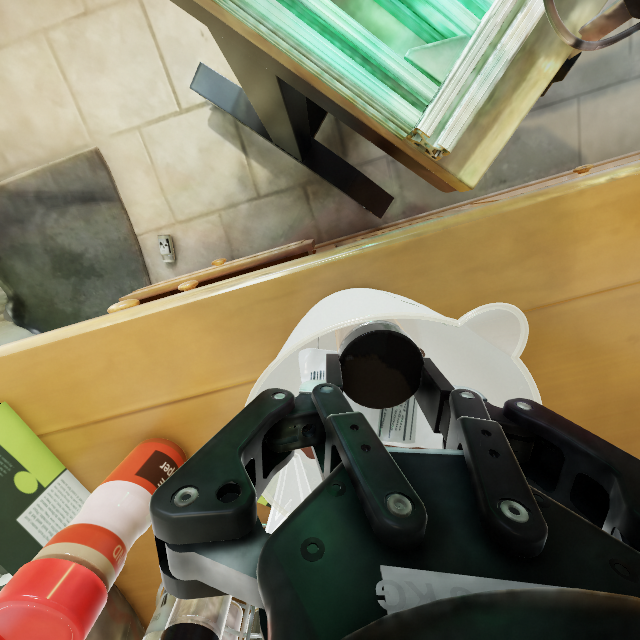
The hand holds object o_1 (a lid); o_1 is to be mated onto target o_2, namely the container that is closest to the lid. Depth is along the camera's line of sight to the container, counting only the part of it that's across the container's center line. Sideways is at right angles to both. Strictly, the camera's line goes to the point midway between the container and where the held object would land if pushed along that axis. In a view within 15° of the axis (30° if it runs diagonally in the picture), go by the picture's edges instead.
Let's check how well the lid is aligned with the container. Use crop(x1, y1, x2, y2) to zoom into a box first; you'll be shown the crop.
crop(300, 280, 430, 410)
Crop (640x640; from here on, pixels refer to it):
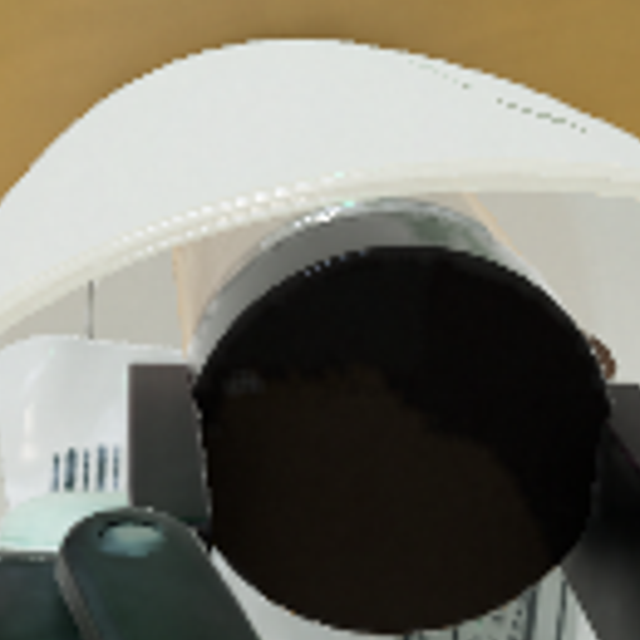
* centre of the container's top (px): [376, 381]
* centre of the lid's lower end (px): [379, 402]
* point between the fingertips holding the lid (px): [376, 441]
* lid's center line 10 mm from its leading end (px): [395, 441]
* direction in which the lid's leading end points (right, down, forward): [0.02, -0.28, 0.96]
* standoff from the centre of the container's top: 4.0 mm
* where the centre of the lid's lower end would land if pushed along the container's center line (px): [373, 386]
